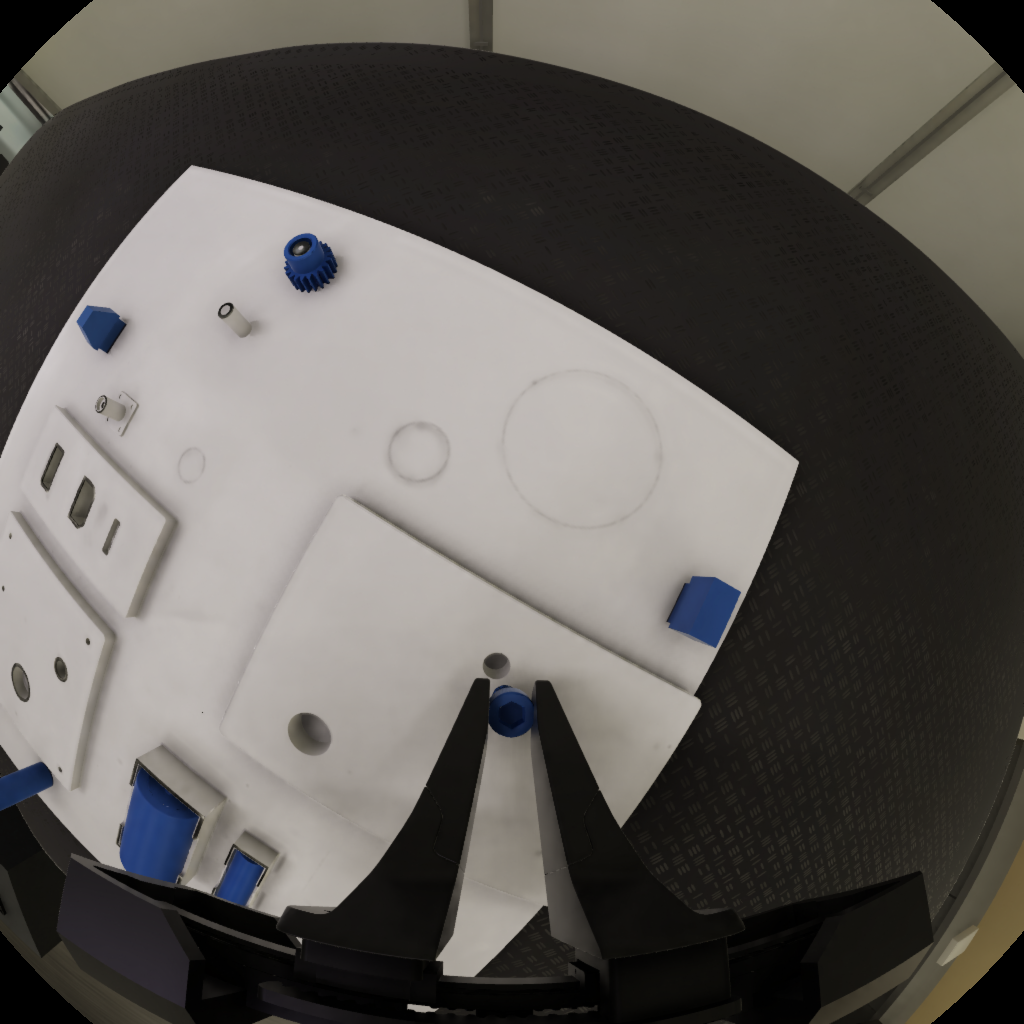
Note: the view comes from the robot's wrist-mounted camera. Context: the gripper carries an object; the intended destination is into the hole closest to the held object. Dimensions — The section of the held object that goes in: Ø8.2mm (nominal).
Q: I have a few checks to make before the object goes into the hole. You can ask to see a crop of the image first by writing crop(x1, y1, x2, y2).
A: crop(440, 640, 570, 770)
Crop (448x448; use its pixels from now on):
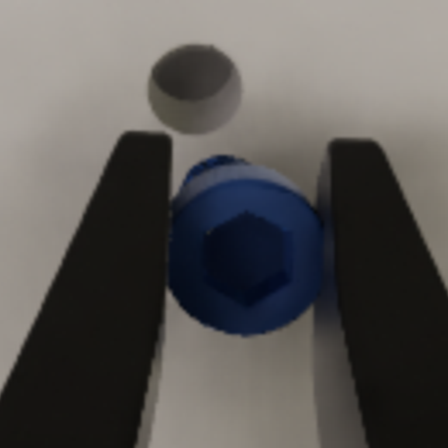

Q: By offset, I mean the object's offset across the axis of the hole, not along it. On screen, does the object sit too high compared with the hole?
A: No

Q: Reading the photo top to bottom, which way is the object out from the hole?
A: Toward the bottom

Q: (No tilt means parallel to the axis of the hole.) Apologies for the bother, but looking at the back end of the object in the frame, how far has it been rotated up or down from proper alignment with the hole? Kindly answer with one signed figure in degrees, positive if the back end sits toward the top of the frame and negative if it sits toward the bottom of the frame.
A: +7°

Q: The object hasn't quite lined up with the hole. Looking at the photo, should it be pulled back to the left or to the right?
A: It should be pulled back to the left.

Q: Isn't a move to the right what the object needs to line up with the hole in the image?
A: No

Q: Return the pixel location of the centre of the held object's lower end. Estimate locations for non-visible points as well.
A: [222, 196]

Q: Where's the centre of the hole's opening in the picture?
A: [195, 89]

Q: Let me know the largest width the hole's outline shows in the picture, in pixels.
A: 94 px

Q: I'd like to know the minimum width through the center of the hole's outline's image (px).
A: 89 px

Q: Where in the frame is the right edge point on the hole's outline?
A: [242, 89]

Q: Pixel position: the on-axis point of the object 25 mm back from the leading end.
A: [244, 251]

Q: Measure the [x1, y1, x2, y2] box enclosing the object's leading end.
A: [178, 153, 266, 238]

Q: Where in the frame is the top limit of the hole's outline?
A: [194, 44]

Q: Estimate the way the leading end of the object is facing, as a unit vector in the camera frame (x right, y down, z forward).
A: [-0.08, 0.23, 0.97]

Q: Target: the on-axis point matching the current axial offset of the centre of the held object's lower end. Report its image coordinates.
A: [197, 103]

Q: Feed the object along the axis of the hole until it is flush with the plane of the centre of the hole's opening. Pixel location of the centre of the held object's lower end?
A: [219, 179]

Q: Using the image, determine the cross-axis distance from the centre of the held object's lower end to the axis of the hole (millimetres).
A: 9 mm
